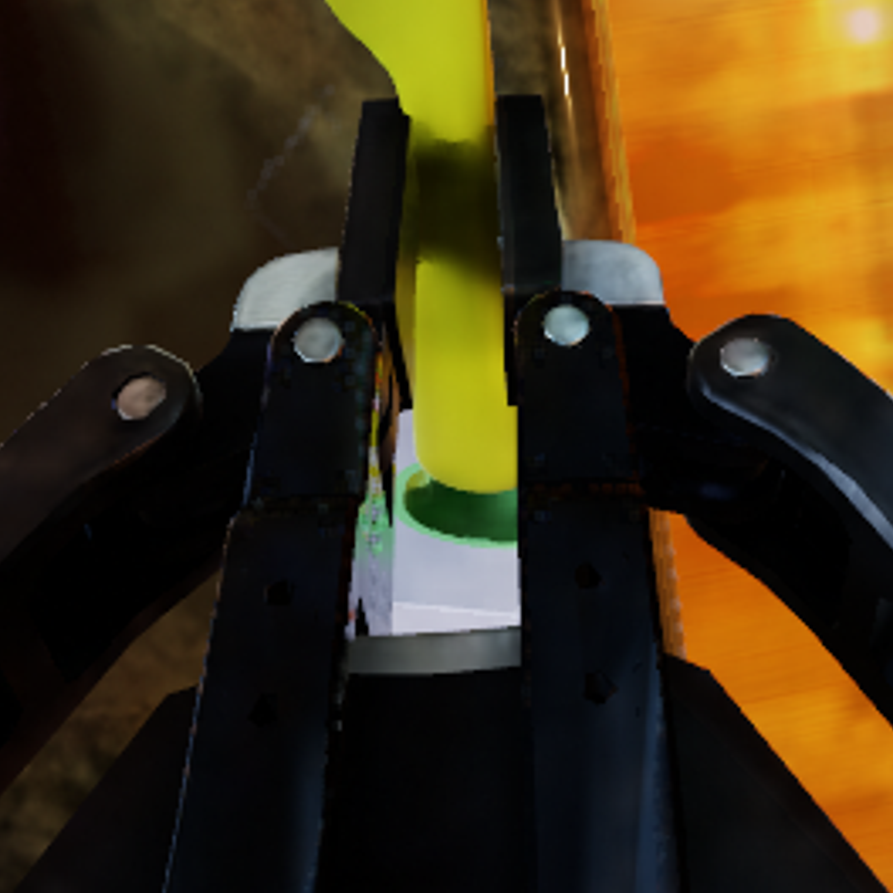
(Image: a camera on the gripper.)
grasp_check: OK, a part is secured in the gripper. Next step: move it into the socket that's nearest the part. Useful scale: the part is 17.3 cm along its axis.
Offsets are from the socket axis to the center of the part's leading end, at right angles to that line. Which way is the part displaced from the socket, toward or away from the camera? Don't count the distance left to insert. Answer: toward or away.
away
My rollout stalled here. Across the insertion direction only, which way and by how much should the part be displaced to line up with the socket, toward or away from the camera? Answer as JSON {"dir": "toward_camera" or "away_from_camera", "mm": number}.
{"dir": "toward_camera", "mm": 3}
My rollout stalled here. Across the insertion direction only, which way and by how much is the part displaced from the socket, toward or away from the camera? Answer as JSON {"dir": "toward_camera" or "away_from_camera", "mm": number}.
{"dir": "away_from_camera", "mm": 3}
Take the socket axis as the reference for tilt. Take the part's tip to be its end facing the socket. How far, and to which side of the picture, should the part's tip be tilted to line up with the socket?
8° to the left
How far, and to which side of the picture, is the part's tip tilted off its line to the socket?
8° to the right
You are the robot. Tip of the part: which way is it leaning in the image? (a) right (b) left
a
